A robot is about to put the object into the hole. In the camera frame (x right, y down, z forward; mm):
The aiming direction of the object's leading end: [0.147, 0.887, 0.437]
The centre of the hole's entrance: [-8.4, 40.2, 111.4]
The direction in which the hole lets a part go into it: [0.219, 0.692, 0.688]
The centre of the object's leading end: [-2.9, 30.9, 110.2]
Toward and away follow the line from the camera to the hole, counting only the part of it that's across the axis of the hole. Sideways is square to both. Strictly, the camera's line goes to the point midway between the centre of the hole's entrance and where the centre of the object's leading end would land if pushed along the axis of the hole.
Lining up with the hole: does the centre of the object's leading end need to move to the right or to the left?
Left

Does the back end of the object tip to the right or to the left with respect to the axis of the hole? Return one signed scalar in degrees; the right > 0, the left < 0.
+12

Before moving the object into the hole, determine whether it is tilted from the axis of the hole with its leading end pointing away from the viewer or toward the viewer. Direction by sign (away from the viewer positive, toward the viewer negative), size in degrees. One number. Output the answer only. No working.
-15
